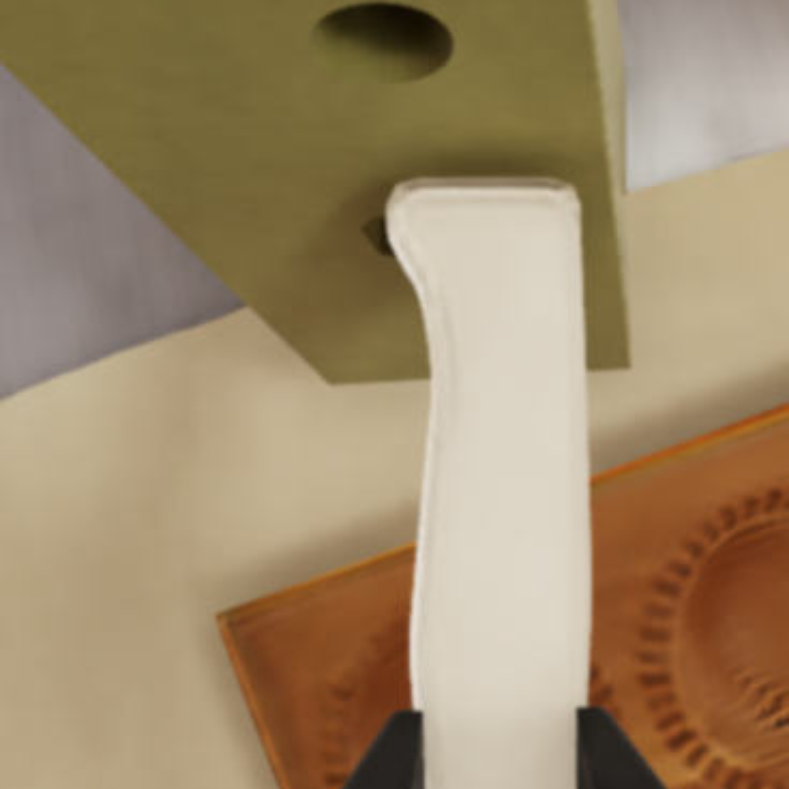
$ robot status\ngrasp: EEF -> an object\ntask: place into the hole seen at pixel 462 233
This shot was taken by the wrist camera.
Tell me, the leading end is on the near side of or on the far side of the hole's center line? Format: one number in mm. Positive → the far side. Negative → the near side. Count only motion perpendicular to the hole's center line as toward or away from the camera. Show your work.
Leading end at (485, 186), hole at (462, 233)
Gap along the axis ≈ 1.8 mm
Pushed straight in, it lands at (485, 172)
Its miss has a component of 61.2 px to the near side
Scale that way ≈ 3.76 px/mm
Offset = 61.2 / 3.76 = 16.3 mm
Answer: -16.3

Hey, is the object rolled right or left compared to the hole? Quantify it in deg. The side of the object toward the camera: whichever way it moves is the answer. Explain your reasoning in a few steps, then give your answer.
Across its leading end, its midline runs from (396, 186) to (575, 187)
Matched to the hole, that would run from (398, 191) to (575, 182)
So it's rolled about 10° right
Answer: Right, 10°

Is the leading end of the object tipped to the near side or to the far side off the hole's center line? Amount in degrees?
Near side, 8°

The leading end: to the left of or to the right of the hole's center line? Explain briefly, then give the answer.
Leading end at (485, 186), hole at (462, 233)
Gap along the axis ≈ 1.8 mm
Pushed straight in, it lands at (485, 172)
Its miss has a component of 22.9 px right
Scale that way ≈ 8.56 px/mm
Offset = 22.9 / 8.56 = 2.7 mm
Answer: Right

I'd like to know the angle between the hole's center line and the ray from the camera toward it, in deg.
65°

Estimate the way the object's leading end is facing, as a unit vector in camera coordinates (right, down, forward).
[0.00, -1.00, 0.09]

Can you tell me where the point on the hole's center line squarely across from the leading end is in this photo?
(462, 246)

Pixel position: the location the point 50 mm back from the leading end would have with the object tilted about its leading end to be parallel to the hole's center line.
(488, 653)
